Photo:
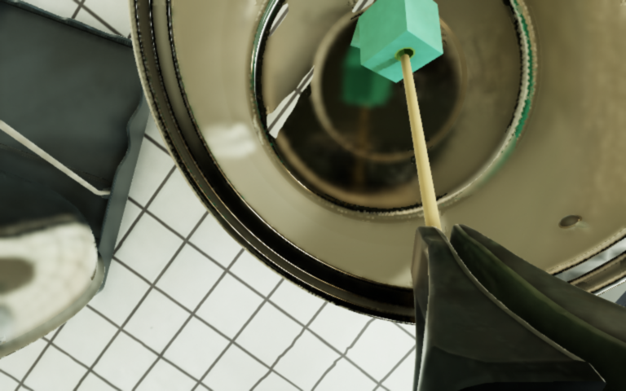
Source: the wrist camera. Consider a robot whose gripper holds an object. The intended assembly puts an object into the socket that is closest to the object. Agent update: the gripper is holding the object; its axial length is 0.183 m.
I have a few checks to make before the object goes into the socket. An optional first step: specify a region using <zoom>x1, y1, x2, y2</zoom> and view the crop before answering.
<zoom>350, 10, 450, 110</zoom>
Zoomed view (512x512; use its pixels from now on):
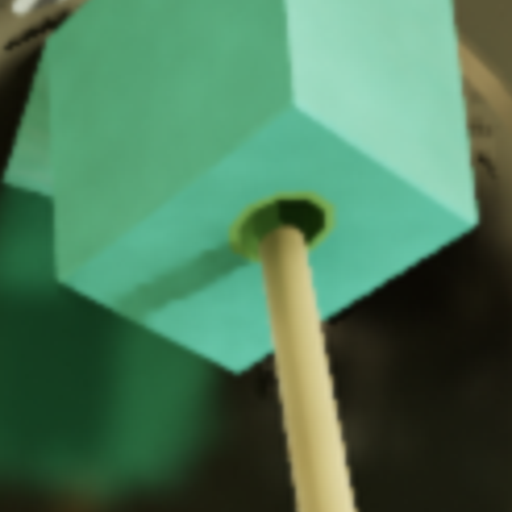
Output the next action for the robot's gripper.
Swing the object's back end 3.4° to the left and 9.8° further from the camera, pivoting on its leading end. Then push it straight in.
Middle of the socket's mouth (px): (281, 227)
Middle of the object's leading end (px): (281, 244)
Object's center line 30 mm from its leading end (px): (321, 485)
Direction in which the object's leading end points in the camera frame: [0.00, -0.90, 0.43]
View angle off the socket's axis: 52.8°
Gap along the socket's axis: 2 mm
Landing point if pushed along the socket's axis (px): (279, 226)
